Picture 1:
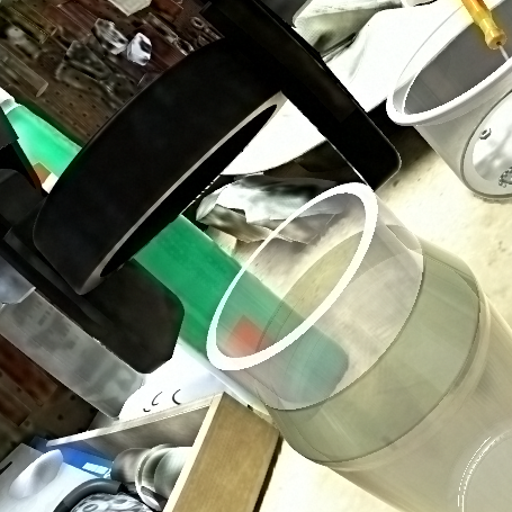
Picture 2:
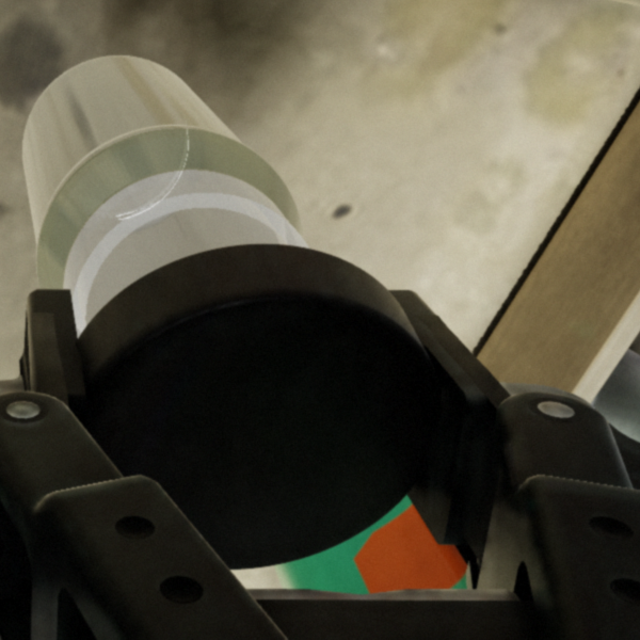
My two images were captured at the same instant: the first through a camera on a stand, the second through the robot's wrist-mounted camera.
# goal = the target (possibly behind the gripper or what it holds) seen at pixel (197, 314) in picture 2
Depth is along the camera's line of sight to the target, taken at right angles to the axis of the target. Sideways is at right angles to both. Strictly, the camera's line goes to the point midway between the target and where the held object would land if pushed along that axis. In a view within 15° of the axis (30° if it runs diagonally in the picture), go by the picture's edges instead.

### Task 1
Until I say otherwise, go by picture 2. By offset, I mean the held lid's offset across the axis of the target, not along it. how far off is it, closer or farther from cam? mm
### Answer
farther, 2.9 mm
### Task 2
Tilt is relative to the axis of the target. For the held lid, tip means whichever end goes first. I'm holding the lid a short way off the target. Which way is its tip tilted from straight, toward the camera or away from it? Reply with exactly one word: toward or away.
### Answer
toward
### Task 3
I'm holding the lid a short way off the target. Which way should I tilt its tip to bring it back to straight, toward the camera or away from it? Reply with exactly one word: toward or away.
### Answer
away
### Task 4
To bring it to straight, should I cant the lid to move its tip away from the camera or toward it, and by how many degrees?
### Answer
Tip away from the camera, 11.2°
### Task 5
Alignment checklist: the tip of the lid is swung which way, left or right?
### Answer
right
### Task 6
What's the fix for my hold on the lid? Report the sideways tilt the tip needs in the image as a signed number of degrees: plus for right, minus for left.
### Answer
-6.4°
